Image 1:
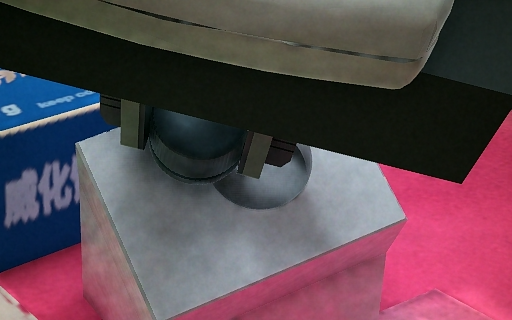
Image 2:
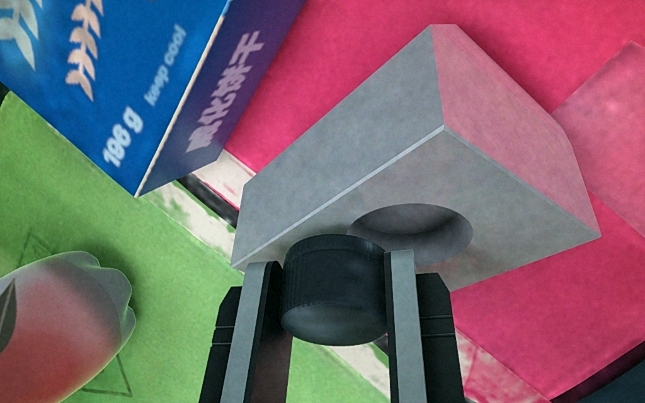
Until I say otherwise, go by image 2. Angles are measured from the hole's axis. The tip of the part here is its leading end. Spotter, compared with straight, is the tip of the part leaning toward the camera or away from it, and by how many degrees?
Away from the camera, 3°

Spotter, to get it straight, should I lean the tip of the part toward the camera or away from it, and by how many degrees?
Toward the camera, 3°

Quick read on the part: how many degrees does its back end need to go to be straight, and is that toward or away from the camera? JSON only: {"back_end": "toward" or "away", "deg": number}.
{"back_end": "away", "deg": 3}

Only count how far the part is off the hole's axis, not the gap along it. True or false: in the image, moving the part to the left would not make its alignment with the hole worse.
False

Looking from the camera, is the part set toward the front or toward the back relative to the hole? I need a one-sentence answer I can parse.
It is set toward the back.

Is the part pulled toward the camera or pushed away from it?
pushed

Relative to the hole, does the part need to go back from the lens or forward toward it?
Forward toward the lens, 4.1 mm.
